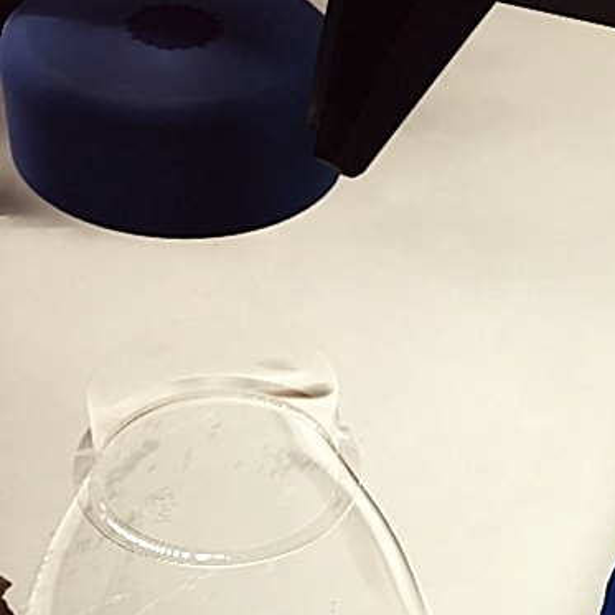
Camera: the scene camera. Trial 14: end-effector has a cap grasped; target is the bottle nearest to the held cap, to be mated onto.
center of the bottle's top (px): [219, 462]
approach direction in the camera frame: [-0.12, 0.71, 0.70]
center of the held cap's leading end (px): [182, 150]
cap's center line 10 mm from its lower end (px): [176, 56]
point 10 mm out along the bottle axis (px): [214, 393]
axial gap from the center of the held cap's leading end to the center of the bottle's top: 41.0 mm
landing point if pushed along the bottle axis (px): [205, 467]
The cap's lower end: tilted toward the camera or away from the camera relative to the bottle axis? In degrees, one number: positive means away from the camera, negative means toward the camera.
1
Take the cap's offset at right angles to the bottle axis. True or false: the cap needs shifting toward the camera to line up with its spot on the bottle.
False
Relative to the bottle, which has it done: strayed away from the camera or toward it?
toward
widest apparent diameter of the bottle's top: 290 px
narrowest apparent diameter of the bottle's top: 183 px
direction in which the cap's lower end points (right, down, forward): [-0.13, 0.70, 0.70]
